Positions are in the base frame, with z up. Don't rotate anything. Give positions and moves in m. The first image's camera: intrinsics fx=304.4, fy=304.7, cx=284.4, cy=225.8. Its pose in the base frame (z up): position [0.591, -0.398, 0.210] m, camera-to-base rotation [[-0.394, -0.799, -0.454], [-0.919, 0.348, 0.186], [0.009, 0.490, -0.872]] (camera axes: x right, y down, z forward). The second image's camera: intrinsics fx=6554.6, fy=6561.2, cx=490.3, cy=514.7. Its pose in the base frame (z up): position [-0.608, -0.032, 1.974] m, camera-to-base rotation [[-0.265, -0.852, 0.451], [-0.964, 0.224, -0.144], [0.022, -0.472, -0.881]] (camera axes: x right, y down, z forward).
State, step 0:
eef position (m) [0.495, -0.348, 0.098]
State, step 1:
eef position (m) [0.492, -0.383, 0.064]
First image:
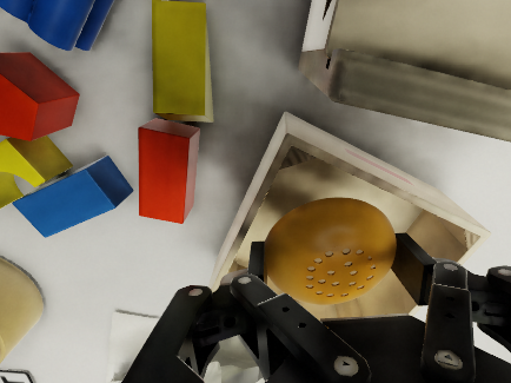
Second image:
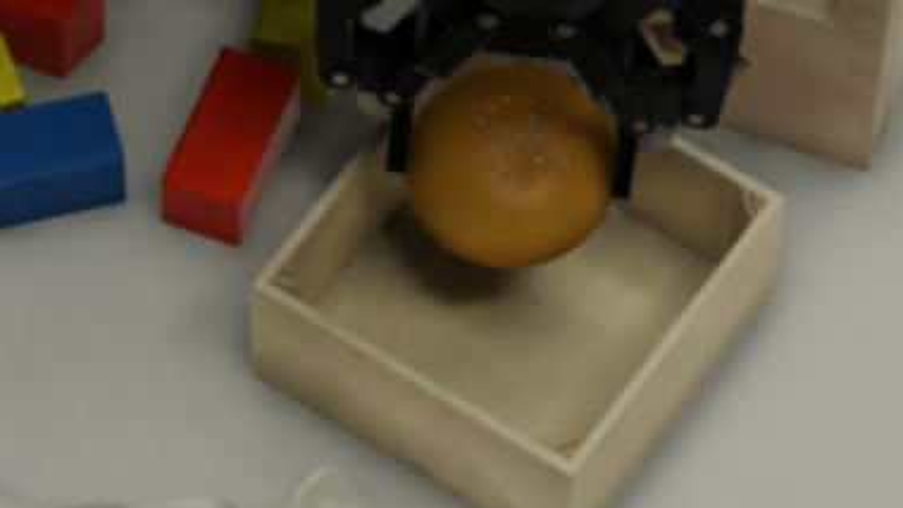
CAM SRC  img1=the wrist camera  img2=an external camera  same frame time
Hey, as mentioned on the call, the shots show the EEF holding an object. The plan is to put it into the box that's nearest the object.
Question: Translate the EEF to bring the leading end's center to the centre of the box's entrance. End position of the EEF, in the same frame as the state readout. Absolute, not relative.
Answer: [0.467, -0.380, 0.056]

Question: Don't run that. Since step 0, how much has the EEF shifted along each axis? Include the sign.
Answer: [-0.003, -0.035, -0.034]
